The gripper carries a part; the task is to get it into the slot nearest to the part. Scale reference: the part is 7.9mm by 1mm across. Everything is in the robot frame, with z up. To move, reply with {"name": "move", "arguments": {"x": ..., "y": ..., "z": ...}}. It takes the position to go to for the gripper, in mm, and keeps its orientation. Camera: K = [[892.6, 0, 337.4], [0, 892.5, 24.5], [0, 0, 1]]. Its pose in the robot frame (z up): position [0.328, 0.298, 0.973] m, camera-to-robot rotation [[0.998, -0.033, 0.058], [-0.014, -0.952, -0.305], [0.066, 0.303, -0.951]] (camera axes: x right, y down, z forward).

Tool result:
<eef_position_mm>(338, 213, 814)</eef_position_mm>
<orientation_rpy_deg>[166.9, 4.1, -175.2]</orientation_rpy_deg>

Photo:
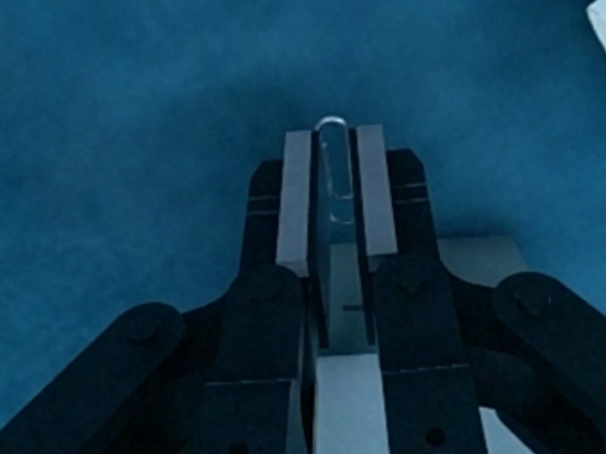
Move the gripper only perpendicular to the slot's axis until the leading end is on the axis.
{"name": "move", "arguments": {"x": 341, "y": 213, "z": 814}}

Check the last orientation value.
[166.9, 4.1, -175.2]
